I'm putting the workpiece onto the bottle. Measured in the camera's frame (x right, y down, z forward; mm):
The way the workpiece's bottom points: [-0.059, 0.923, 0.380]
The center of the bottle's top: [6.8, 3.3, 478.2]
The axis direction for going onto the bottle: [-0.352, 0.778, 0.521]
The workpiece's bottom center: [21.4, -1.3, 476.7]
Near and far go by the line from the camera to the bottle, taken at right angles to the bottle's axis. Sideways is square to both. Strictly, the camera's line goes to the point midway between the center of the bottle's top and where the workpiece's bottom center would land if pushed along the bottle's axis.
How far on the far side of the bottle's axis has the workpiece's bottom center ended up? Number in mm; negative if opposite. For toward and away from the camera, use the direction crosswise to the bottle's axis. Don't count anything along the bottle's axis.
+4.3
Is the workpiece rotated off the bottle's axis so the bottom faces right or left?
Right
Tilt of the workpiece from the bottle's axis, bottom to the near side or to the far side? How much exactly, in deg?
Near side, 7 degrees
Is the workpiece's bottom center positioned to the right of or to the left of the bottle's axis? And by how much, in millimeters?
Right, 11.2 mm
